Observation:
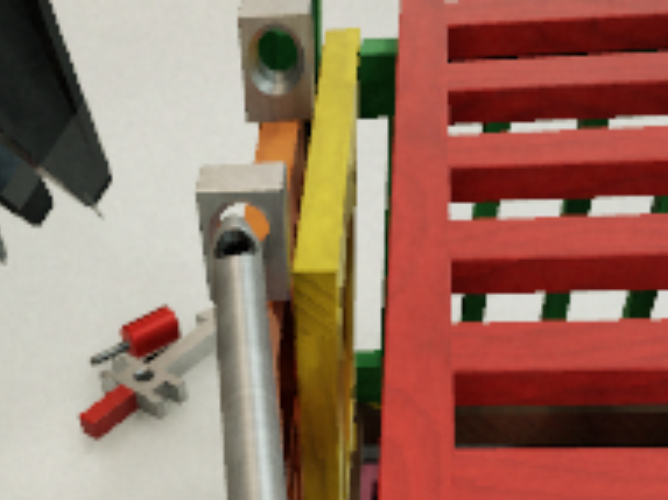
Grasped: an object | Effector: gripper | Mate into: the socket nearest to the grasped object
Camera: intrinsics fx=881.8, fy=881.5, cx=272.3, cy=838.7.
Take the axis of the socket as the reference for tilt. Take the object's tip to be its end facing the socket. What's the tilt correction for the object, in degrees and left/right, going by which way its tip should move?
10° right
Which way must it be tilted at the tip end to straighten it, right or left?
right
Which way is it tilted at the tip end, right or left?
left
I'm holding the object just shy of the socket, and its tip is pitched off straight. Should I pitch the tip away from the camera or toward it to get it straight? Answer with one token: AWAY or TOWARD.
AWAY
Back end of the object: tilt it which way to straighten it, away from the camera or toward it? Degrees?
Toward the camera, 2°
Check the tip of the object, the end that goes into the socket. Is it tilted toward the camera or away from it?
Toward the camera
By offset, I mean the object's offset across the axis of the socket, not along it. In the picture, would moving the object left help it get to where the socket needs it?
No
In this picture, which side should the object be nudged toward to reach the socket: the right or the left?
It should be nudged toward the right.
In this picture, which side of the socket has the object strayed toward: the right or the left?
It has strayed toward the left.
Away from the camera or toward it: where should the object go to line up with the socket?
Away from it
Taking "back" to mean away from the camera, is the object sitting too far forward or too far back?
too far forward
